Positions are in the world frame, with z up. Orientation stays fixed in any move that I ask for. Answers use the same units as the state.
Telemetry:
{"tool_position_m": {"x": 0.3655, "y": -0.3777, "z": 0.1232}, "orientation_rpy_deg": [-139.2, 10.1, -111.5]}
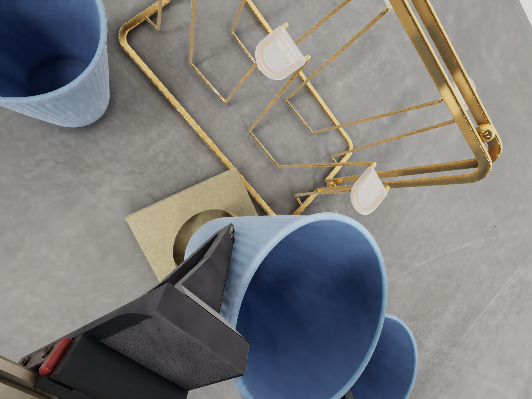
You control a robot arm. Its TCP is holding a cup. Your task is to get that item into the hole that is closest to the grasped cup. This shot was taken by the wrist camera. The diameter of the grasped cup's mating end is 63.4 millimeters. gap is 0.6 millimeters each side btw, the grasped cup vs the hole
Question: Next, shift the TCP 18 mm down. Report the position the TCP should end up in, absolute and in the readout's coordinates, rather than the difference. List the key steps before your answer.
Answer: Now at {"x": 0.3655, "y": -0.3777, "z": 0.1232}
Move by {"x": 0.0000, "y": 0.0000, "z": -0.0180}
x: 0.3655 + 0.0000 = 0.3655
y: -0.3777 + 0.0000 = -0.3777
z: 0.1232 - 0.0180 = 0.1052
Answer: {"x": 0.3655, "y": -0.3777, "z": 0.1052}
